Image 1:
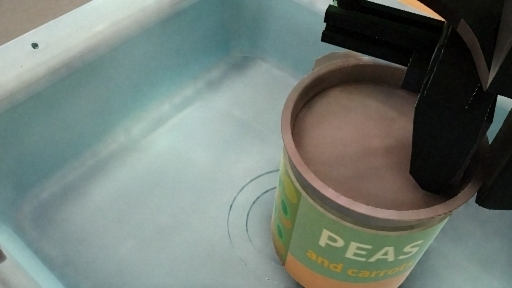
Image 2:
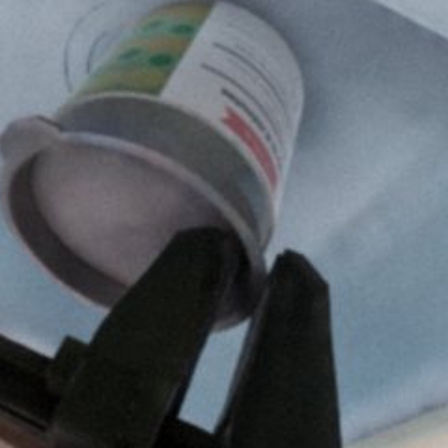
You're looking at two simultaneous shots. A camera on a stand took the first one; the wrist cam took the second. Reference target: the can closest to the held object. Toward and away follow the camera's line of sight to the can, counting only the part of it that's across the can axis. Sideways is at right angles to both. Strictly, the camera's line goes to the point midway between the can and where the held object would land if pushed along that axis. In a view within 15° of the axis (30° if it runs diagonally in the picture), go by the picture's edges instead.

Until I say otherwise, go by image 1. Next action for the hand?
Tilt the held object's back end 3 degrees further from the camera, pivoting on its leading end. Move the held object 1 mm further from the camera. Then guide it straight in.
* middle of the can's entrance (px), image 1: [373, 154]
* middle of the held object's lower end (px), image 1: [376, 147]
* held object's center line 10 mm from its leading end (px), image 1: [383, 128]
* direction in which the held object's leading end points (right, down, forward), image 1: [-0.02, 0.61, 0.80]
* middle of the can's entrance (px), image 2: [145, 201]
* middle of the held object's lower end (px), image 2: [138, 216]
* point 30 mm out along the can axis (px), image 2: [97, 294]
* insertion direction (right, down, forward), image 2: [0.37, -0.60, 0.71]
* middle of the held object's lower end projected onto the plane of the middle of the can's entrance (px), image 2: [145, 203]
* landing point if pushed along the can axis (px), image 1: [373, 156]
